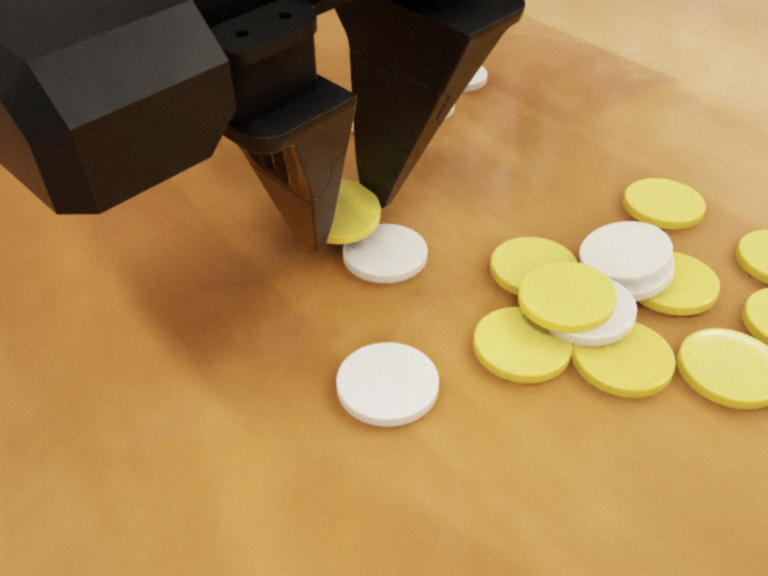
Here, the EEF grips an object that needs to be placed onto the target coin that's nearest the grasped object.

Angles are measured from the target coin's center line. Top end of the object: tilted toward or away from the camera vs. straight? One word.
toward
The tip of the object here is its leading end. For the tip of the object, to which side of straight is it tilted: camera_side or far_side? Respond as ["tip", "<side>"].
["tip", "far_side"]
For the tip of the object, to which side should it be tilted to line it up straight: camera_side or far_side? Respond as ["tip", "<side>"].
["tip", "camera_side"]
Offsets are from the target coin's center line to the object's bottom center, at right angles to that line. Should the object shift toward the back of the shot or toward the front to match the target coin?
Toward the front
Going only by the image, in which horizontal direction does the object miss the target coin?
Leftward
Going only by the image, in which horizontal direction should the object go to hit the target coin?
Rightward
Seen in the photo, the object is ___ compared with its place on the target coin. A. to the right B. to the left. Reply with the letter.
B
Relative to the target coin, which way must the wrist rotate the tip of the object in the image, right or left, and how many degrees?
Right, 4 degrees
